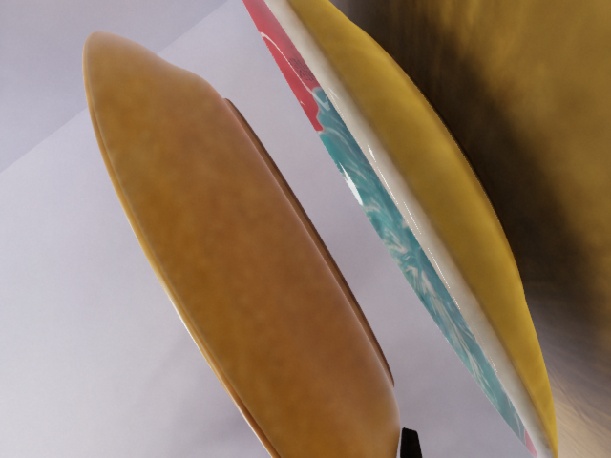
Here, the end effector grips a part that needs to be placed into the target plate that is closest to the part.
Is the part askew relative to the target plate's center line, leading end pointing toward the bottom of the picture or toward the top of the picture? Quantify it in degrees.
1 degree down
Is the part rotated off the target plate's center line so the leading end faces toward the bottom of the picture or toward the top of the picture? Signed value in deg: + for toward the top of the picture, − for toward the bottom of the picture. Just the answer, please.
-1
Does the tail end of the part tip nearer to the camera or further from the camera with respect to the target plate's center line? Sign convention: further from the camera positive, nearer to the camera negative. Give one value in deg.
-13
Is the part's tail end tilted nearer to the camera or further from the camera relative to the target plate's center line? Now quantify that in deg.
13 degrees nearer
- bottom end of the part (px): x=305, y=241
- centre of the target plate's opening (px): x=368, y=202
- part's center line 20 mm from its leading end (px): x=267, y=263
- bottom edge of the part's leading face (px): x=383, y=373
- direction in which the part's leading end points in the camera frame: [0.86, -0.50, 0.08]
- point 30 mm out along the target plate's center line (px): x=313, y=235
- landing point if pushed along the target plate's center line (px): x=369, y=202
